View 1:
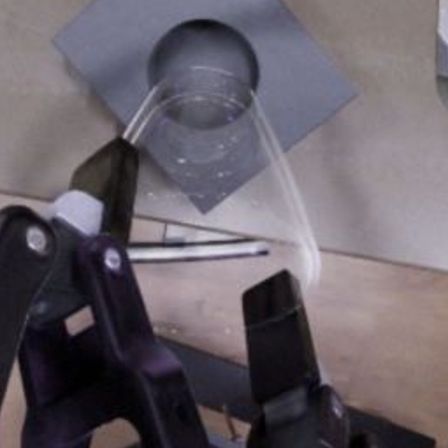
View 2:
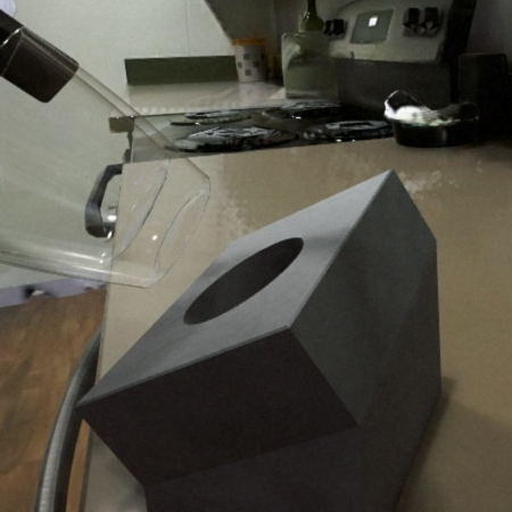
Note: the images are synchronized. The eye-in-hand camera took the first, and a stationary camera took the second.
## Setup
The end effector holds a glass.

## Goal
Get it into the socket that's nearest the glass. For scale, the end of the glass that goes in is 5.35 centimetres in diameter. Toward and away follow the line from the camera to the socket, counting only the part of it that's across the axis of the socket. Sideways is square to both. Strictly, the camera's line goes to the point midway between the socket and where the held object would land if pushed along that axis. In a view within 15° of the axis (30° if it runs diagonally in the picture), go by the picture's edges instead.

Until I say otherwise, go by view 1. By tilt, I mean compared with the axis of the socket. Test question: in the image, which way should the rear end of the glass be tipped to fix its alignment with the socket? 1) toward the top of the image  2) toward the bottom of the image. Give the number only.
1
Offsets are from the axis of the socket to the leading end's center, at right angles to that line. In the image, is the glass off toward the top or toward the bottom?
Bottom
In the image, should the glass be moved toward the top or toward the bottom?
Top
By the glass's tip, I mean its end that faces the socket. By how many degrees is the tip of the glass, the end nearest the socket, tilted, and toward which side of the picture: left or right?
2.9° to the left
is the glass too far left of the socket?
no
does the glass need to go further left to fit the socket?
yes
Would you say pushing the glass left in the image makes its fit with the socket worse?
No
